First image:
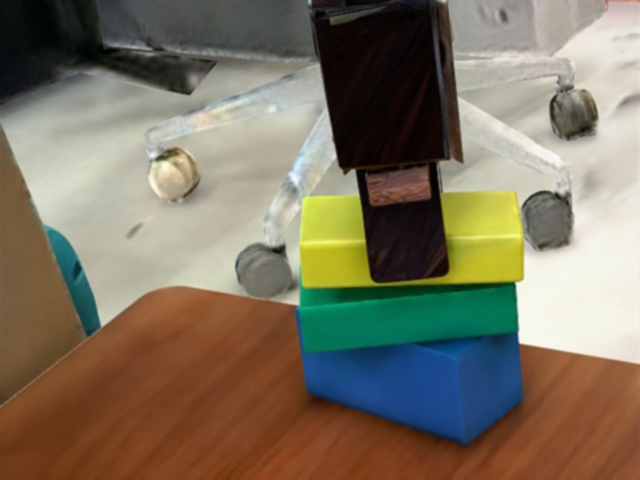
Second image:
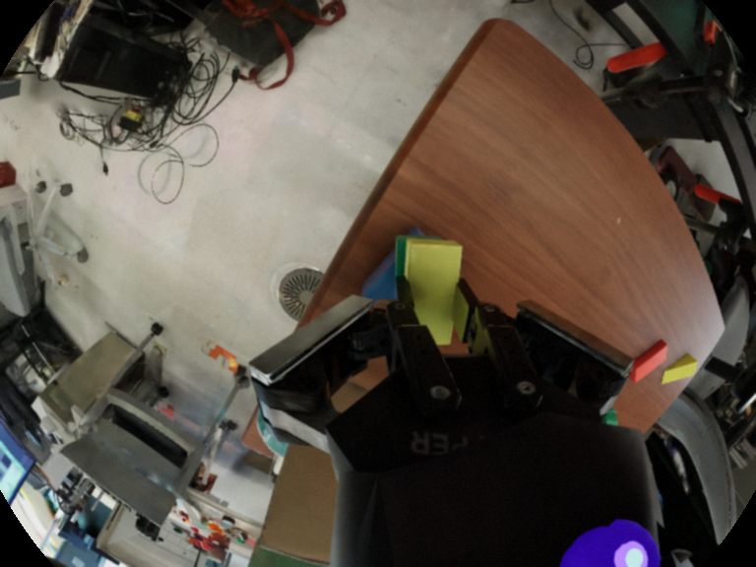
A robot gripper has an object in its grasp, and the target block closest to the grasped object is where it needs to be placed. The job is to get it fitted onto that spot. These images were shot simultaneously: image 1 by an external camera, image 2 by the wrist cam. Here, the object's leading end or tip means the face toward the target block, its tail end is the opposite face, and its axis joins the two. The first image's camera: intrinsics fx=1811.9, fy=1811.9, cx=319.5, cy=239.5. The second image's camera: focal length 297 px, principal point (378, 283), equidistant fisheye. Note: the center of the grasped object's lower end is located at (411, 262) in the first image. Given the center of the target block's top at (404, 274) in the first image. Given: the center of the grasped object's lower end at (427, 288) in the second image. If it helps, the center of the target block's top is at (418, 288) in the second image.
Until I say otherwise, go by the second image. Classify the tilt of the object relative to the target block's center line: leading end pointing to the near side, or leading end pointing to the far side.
far side
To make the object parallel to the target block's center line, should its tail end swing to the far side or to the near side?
far side
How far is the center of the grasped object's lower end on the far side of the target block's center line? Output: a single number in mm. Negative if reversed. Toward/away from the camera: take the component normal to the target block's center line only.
-1
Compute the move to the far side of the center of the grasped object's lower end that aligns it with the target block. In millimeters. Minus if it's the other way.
1
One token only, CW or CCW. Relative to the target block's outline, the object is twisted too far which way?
CW
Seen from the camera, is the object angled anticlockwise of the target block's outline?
No
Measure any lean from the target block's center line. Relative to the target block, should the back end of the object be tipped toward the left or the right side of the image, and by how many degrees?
Toward the left side, 2.1 degrees
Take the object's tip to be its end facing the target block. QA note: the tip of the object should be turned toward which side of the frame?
Right
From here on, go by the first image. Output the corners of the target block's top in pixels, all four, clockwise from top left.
(298, 263), (506, 241), (517, 285), (298, 308)
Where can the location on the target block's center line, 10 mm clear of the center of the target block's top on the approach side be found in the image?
(401, 242)
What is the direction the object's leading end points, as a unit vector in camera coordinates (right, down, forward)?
[0.05, 0.89, 0.45]
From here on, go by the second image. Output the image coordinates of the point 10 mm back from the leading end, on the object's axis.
(430, 294)
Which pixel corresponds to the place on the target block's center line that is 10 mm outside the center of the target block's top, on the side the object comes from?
(420, 295)
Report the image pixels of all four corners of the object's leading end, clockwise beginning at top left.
(406, 237), (456, 240), (445, 333), (400, 333)
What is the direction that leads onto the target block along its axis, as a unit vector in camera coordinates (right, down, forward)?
[0.02, -0.38, 0.92]
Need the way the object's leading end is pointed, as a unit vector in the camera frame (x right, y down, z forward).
[0.00, -0.32, 0.95]
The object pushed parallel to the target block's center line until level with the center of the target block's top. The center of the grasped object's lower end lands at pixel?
(426, 285)
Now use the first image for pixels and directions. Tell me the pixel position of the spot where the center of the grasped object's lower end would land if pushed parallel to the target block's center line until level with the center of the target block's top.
(413, 280)
